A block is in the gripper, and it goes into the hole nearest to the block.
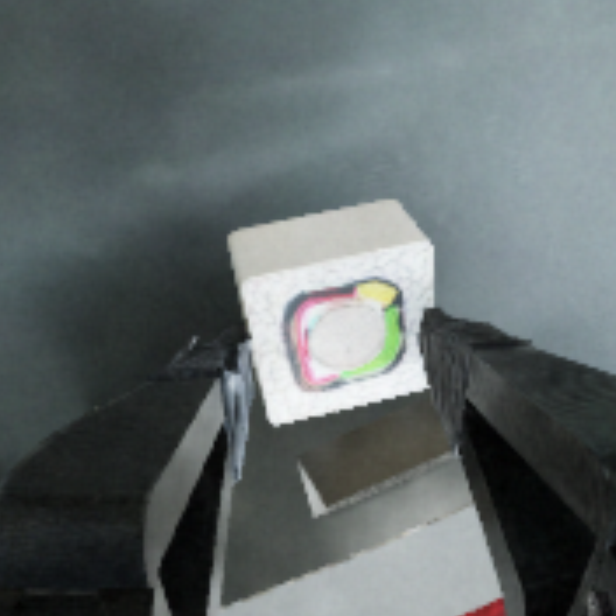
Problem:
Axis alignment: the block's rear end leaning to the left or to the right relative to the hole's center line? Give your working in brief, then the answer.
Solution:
Leading end at (342, 378)
30 mm back along its center line: (329, 262)
If it were straight, that would be at (293, 271)
The difference has a component of 36.9 px to the right
At about 4.96 px/mm, that's 36.9 / 4.96 = 7.4 mm
Its rear end leans asin(7.4 / 30) = 14° that way, so its leading end points to the left
Final answer: Right
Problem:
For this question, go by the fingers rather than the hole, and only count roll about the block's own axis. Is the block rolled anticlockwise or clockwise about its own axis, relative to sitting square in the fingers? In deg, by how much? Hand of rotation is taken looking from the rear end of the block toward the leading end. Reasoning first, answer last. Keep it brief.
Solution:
Across its leading end, its midline runs from (262, 396) to (420, 360)
Square in the fingers, that would run from (261, 388) to (423, 368)
So it's rolled about 10° anticlockwise
Final answer: 10 degrees anticlockwise
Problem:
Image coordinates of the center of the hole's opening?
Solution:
(376, 454)
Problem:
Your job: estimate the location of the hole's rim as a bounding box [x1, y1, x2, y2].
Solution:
[295, 393, 466, 519]
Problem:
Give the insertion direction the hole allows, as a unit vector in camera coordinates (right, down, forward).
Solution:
[0.35, 0.76, 0.55]
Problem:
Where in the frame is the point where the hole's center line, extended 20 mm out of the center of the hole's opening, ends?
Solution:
(350, 397)
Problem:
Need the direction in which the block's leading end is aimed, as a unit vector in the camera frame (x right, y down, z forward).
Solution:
[0.10, 0.81, 0.57]
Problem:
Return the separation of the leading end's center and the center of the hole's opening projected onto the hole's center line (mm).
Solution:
26.1
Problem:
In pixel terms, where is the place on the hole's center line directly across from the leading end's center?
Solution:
(341, 378)
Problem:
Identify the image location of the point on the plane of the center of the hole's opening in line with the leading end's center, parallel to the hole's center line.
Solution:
(377, 454)
